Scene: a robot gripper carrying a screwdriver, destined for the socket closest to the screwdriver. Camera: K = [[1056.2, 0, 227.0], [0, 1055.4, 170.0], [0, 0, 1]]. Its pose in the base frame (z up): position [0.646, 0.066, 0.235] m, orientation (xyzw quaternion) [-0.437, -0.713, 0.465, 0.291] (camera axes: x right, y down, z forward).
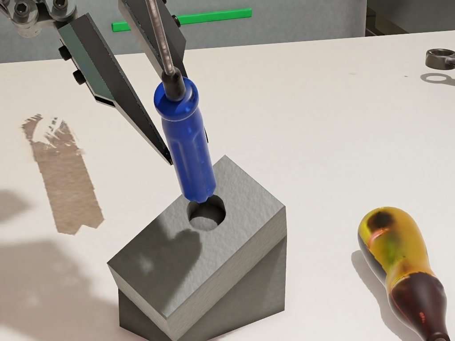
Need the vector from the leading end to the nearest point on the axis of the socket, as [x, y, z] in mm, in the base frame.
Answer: [-0.6, 0.2, 0.5]
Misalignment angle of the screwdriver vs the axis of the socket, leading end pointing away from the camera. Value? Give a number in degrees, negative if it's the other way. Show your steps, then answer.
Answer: If it were straight, the screwdriver would be seen about 27° from end-on
It's seen about 30° from end-on
Its tail end leans 30 - 27 = 3° away from the camera, so its leading end points towards the camera
=> -3
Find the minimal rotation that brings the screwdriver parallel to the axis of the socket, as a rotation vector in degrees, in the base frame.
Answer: [-2, 2, 1]
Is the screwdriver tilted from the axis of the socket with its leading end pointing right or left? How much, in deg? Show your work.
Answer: Leading end at [200, 191]
50 mm back along its center line: [181, 119]
If it were straight, that would be at [185, 125]
The difference has a component of 3.1 px left
At about 2.98 px/mm, that's 3.1 / 2.98 = 1.0 mm
Its tail end leans asin(1.0 / 50) = 1° that way, so its leading end points right
=> right, 1°
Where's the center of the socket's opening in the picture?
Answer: [206, 211]
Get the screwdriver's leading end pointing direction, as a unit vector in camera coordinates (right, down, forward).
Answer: [0.10, 0.50, 0.86]
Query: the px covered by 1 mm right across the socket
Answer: 2.5
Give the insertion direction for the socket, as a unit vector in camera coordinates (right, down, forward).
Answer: [0.07, 0.46, 0.89]
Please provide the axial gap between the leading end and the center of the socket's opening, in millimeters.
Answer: 19.6 mm
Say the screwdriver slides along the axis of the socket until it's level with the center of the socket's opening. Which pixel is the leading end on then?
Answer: [204, 213]
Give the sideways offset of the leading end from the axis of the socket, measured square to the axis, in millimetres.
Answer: 0.8 mm
